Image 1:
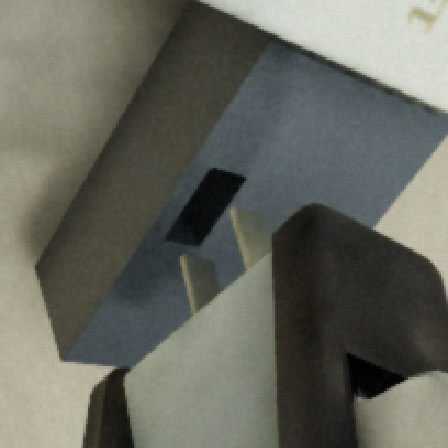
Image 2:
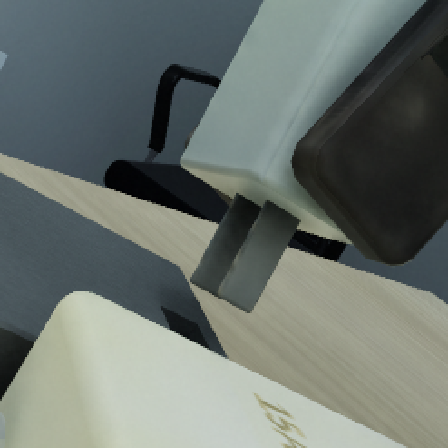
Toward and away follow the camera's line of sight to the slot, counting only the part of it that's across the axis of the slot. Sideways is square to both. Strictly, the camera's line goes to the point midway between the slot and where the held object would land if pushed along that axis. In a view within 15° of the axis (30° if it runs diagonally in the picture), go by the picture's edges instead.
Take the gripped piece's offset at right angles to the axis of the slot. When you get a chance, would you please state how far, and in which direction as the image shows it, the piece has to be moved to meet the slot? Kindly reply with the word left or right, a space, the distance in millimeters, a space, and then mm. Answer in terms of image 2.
left 0.9 mm
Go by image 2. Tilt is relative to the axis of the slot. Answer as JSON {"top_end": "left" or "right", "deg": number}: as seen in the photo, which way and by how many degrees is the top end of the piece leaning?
{"top_end": "left", "deg": 5}
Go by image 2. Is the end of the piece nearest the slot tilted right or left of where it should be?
right
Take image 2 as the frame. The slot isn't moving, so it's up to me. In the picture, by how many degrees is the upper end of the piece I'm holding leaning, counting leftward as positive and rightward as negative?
5°
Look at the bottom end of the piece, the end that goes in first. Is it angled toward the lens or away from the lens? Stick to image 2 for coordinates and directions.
toward
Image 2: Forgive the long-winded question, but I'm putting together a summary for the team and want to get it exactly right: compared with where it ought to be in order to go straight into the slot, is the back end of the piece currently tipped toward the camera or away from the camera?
Away
